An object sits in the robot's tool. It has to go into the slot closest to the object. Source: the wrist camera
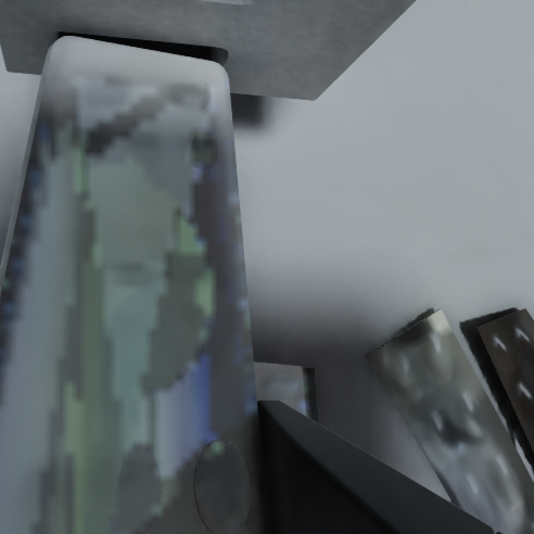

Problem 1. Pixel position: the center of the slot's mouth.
(137, 56)
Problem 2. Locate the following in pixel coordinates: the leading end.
(137, 59)
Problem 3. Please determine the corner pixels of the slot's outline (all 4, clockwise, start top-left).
(46, 29), (233, 48), (215, 80), (49, 64)
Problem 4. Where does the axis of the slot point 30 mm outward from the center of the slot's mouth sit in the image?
(130, 180)
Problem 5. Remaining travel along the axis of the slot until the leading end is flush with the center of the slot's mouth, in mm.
2 mm
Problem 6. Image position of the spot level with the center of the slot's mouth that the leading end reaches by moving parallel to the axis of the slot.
(138, 52)
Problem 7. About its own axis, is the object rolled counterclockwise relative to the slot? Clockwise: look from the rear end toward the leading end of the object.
no
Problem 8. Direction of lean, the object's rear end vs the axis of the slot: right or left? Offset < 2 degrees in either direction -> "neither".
neither
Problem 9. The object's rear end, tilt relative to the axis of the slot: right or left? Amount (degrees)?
left, 0.3 degrees
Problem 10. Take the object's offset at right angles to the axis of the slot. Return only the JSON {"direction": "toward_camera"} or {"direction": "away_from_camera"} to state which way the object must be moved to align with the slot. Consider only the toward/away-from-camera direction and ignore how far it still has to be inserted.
{"direction": "away_from_camera"}
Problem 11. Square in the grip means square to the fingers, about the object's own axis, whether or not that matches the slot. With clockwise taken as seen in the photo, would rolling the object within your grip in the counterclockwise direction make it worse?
No
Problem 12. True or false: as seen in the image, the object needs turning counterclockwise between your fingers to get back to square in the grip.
True
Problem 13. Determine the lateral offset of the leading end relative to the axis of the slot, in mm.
2 mm
